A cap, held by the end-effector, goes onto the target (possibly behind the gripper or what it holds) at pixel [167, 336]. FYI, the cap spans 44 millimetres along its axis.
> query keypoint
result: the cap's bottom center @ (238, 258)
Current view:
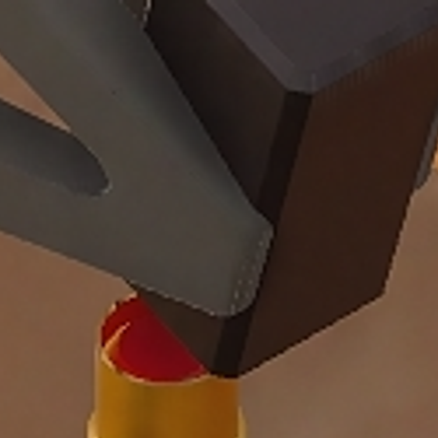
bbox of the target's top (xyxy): [94, 286, 239, 387]
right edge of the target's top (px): (239, 336)
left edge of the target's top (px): (94, 336)
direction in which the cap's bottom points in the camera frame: [-0.13, 0.55, 0.82]
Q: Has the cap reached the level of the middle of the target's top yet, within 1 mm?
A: no
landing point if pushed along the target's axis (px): (238, 327)
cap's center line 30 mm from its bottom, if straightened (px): (239, 11)
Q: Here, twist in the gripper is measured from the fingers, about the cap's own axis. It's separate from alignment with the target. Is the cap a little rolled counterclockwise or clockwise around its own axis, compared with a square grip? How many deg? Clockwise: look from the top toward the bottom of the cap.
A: clockwise, 4.9°
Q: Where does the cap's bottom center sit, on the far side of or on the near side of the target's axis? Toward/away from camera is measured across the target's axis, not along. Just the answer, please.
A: far side
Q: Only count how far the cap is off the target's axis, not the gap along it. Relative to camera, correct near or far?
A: Near
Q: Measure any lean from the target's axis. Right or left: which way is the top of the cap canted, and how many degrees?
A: Right, 8.9 degrees
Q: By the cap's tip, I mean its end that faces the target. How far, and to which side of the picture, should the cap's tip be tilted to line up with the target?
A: 8.9° to the right
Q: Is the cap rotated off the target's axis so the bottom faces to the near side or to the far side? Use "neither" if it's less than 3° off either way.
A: far side
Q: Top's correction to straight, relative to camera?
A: 10.2° away from the camera.
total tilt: 13.5°
